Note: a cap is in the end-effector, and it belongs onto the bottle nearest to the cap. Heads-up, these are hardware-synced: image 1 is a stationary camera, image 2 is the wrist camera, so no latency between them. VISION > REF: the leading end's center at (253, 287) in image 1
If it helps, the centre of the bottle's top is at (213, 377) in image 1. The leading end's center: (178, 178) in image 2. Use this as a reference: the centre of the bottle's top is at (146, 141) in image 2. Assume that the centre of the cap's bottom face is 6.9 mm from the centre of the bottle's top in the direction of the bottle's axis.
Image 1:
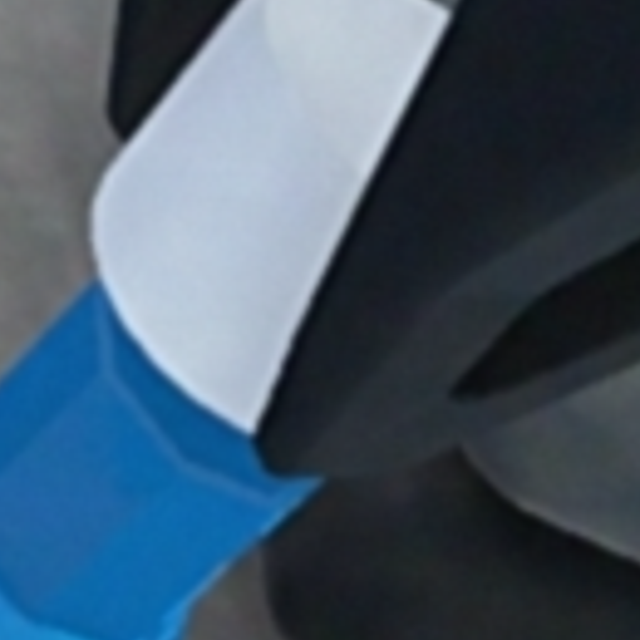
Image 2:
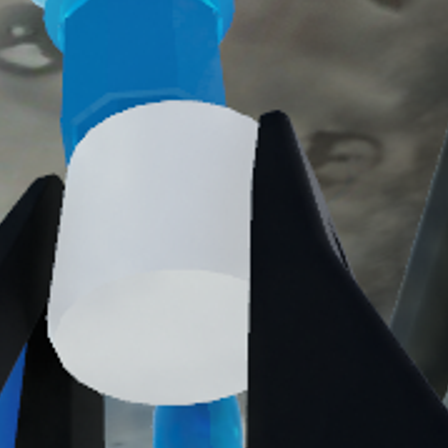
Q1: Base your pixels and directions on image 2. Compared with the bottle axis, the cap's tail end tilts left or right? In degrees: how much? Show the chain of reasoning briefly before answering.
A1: Leading end at (178, 178)
20 mm back along its center line: (176, 310)
If it were straight, that would be at (188, 319)
The difference has a component of 12.0 px left
At about 8.16 px/mm, that's 12.0 / 8.16 = 1.5 mm
Its tail end leans asin(1.5 / 20) = 4° that way, so its leading end points right
Answer: 4° left
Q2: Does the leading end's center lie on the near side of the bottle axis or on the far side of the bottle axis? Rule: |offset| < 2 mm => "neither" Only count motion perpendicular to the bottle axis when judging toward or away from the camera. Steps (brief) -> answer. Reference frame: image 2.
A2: Image 2: leading end at (178, 178), bottle at (146, 141)
Image 1: leading end at (253, 287), bottle at (213, 377)
Let g be the gap along the axis, d the offset away from image 2's camera, and s the offset to the right in image 2
s ≈ 4.3 mm
In image 2 it looks 5.4 mm out along the axis: 0.82 g + 0.57 d - 0.01 s = 5.4
In image 1 it looks -3.0 mm across the axis (down is positive): 0.78 d - 0.63 s = -3.0
Solving: g = 6.9 mm, d = -0.4 mm
Answer: neither
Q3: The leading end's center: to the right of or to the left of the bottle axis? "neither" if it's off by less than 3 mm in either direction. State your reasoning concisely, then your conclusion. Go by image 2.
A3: Leading end at (178, 178), bottle at (146, 141)
Gap along the axis ≈ 6.9 mm
Pushed straight on, it lands at (175, 136)
Its miss has a component of 29.6 px right
Scale that way ≈ 6.88 px/mm
Offset = 29.6 / 6.88 = 4.3 mm
Answer: right
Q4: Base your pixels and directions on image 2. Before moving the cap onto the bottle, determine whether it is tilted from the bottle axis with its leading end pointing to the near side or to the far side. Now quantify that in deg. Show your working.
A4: If it were straight, the cap would be seen about 57° from end-on
It's seen about 51° from end-on
Its tail end leans 57 - 51 = 6° to the near side, so its leading end points to the far side
Answer: 6° to the far side
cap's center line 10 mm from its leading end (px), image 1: (321, 211)
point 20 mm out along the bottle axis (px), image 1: (370, 224)
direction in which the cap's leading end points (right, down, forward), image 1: [-0.52, 0.68, 0.51]
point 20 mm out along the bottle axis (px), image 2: (151, 271)
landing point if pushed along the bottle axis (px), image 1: (203, 337)
